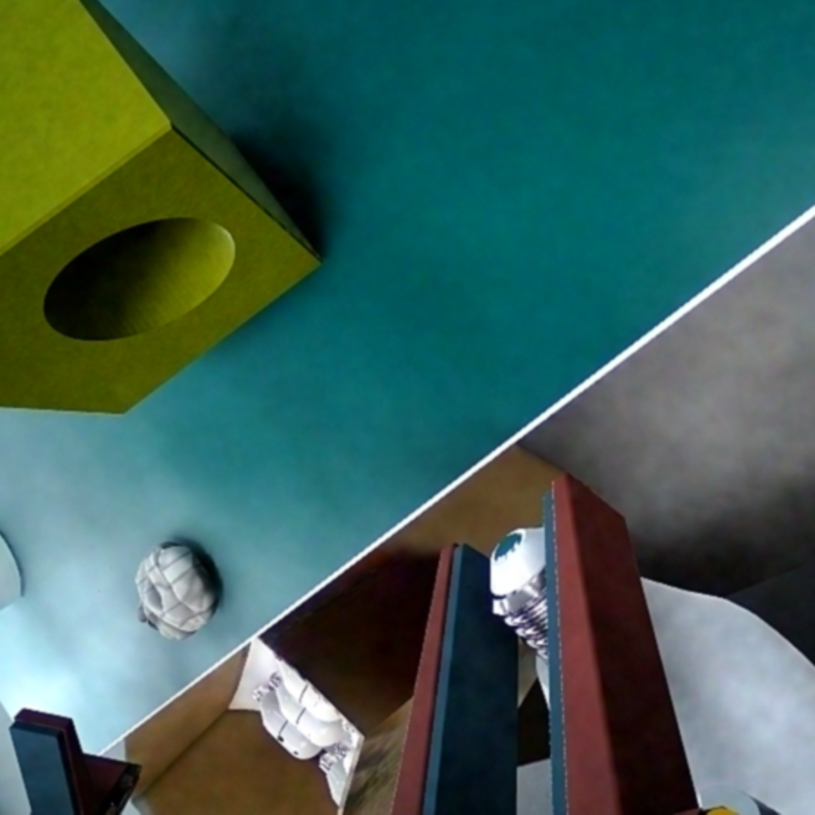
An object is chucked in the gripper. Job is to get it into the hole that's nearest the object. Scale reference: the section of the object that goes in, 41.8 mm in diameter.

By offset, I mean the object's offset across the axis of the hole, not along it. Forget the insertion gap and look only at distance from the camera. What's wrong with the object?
Too close to the camera.

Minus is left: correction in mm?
-28.8 mm

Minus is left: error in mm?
28.8 mm

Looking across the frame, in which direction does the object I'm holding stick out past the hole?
To the right.

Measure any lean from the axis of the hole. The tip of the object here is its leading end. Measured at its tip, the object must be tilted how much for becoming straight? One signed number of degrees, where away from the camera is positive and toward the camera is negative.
+14.0°

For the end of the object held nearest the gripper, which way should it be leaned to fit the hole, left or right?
left

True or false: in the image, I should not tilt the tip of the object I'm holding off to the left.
True

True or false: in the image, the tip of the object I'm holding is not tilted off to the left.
False
